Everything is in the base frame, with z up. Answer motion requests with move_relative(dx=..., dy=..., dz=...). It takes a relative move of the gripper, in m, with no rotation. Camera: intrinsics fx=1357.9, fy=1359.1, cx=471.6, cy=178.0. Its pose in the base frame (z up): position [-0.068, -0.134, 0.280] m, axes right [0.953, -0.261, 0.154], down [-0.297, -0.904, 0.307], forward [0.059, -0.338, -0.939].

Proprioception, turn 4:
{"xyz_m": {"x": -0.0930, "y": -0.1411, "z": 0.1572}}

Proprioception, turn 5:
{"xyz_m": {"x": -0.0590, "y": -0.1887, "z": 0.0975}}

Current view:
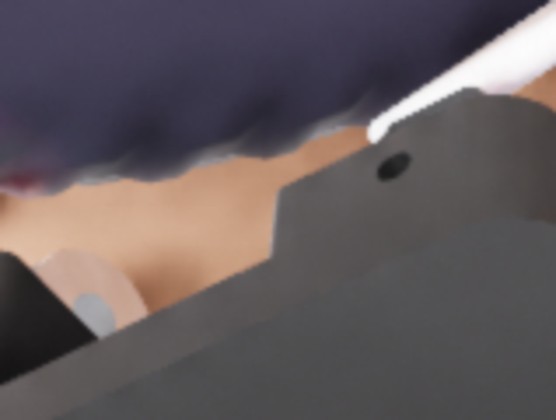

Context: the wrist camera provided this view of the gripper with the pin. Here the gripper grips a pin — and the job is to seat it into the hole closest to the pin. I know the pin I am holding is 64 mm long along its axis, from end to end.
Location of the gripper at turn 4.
{"x": -0.0930, "y": -0.1411, "z": 0.1572}
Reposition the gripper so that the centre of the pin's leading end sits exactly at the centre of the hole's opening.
move_relative(dx=-0.0546, dy=-0.0230, dz=-0.0285)
